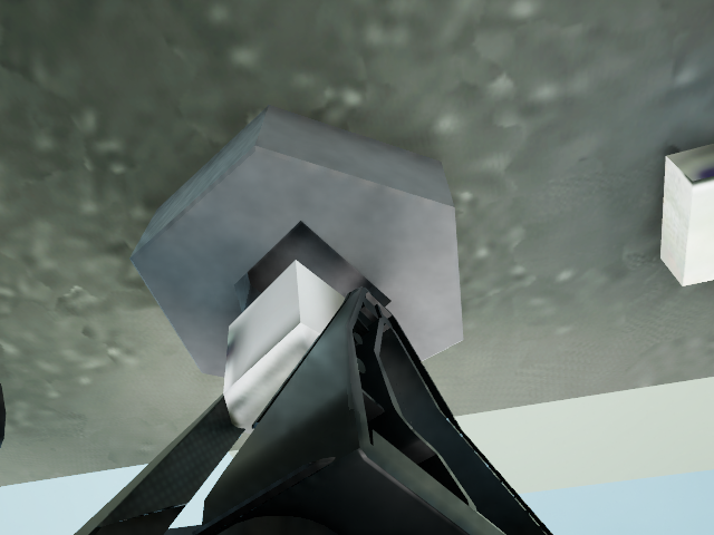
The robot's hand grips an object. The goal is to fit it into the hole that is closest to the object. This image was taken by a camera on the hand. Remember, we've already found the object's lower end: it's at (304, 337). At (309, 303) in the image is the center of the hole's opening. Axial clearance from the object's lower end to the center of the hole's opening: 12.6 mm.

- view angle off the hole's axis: 45°
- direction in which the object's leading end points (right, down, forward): [-0.15, -0.62, 0.77]
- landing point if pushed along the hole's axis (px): (307, 303)

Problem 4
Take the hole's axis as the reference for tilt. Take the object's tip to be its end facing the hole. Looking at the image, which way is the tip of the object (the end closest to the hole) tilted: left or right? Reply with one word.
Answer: left

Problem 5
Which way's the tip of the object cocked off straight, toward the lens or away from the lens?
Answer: Away

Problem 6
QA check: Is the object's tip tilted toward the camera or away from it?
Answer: The tip is tilted 2° away from the camera.
